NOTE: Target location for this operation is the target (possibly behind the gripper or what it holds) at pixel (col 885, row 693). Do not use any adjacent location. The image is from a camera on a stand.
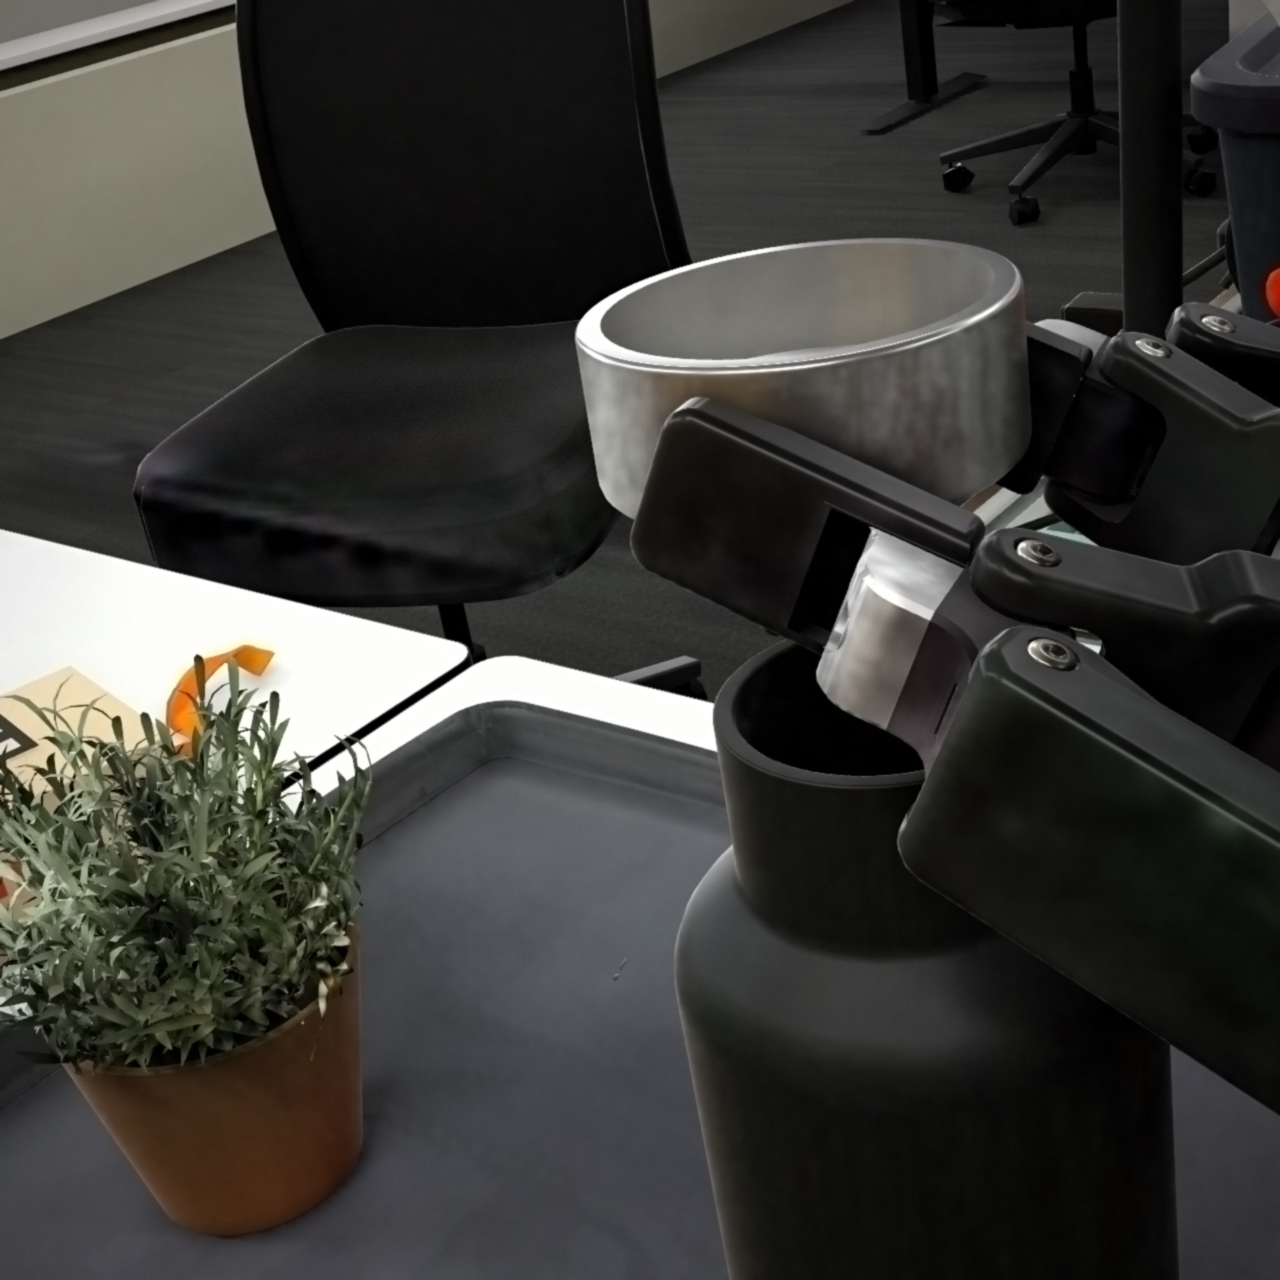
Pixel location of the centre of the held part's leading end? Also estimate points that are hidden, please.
(813, 459)
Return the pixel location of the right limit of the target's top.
(1063, 673)
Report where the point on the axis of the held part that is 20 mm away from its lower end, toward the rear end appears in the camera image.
(796, 311)
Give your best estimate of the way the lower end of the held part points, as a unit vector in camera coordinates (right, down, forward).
[0.15, 0.90, 0.42]
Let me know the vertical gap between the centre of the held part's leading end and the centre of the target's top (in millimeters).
35.4 mm
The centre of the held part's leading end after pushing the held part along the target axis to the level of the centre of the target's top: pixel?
(842, 694)
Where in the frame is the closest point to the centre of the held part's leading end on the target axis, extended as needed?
(858, 456)
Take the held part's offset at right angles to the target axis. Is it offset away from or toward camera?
Away
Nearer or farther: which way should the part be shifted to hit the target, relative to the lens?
Nearer
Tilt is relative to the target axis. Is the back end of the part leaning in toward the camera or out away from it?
away
